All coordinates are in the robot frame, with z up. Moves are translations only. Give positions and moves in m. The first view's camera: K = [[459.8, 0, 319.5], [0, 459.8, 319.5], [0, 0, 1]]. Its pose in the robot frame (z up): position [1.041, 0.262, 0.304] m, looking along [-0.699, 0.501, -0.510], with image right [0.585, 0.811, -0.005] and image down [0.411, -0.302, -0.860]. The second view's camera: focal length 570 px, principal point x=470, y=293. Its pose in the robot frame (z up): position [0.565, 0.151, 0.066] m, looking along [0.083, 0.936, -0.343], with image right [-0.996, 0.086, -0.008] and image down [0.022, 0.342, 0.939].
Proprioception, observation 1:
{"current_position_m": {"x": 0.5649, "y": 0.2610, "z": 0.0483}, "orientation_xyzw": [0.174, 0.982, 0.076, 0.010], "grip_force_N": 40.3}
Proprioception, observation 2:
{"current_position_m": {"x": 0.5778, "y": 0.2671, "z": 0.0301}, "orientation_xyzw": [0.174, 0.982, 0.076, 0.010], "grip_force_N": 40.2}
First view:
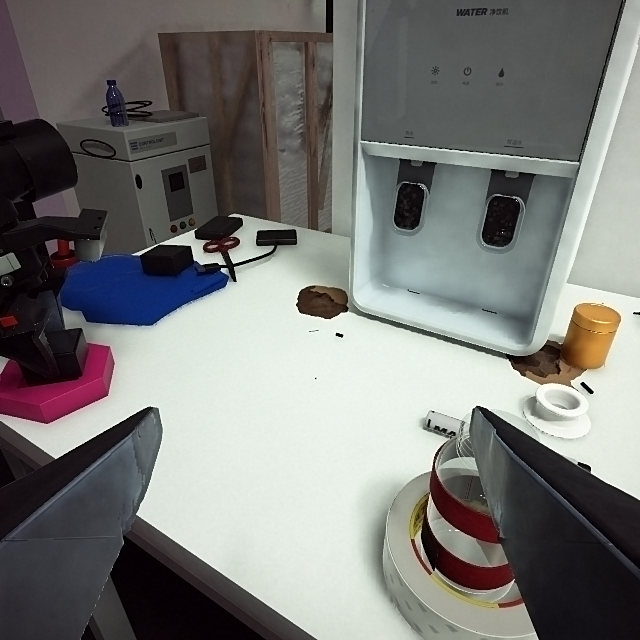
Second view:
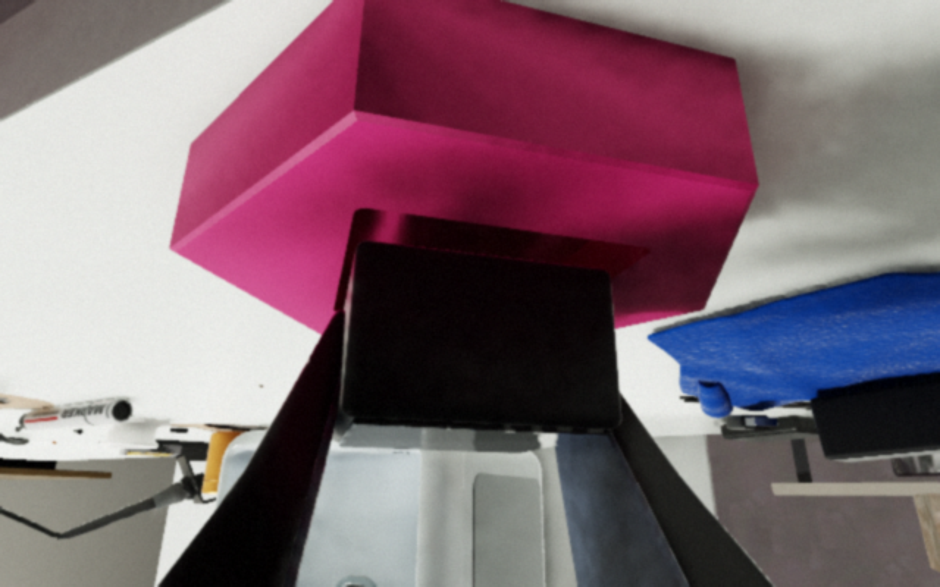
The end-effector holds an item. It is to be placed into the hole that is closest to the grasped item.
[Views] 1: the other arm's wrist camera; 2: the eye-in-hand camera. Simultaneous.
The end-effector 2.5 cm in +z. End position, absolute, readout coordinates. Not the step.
{"x": 0.5778, "y": 0.2671, "z": 0.0551}
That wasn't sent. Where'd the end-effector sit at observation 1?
{"x": 0.5649, "y": 0.2610, "z": 0.0483}
